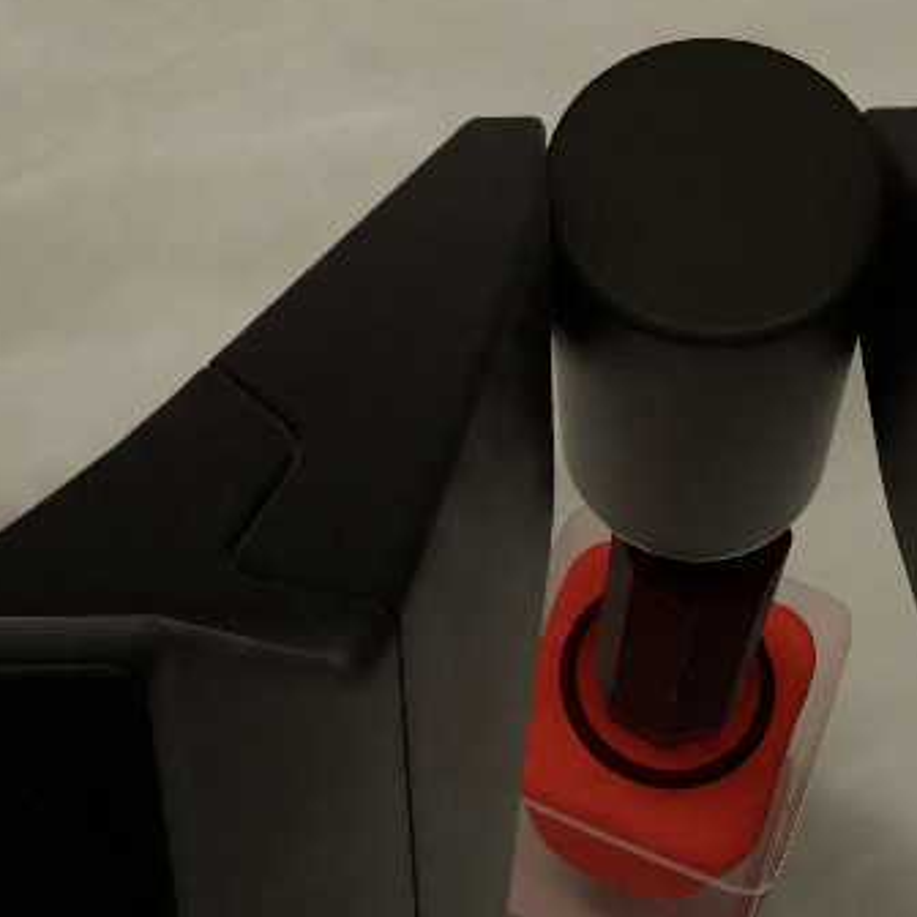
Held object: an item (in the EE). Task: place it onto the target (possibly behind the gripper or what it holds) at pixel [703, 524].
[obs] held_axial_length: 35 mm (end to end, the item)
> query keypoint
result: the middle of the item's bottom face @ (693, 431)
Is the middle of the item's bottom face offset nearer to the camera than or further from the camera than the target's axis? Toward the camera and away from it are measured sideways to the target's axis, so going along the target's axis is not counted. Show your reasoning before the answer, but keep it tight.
Leading end at (693, 431), target at (703, 524)
Gap along the axis ≈ 19.7 mm
Pushed straight on, it lands at (667, 555)
Its miss has a component of 39.5 px nearer to the camera
Scale that way ≈ 13.01 px/mm
Offset = 39.5 / 13.01 = 3.0 mm
Answer: nearer
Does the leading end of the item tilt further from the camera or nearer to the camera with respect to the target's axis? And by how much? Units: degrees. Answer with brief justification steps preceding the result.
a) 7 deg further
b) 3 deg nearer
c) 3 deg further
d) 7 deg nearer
If it were straight, the item would be seen about 27° from end-on
It's seen about 20° from end-on
Its rear end leans 27 - 20 = 7° nearer to the camera, so its leading end points further from the camera
Answer: a
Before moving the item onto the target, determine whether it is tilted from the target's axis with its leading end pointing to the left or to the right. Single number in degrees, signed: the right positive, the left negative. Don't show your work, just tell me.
2
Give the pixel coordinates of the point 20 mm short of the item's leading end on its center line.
(704, 302)
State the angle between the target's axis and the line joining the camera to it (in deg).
25
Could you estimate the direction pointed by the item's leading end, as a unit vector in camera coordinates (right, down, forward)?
[0.07, 0.51, 0.86]
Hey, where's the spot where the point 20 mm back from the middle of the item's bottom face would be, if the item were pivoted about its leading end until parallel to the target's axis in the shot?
(727, 268)
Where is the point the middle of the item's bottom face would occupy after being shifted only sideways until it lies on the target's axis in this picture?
(733, 397)
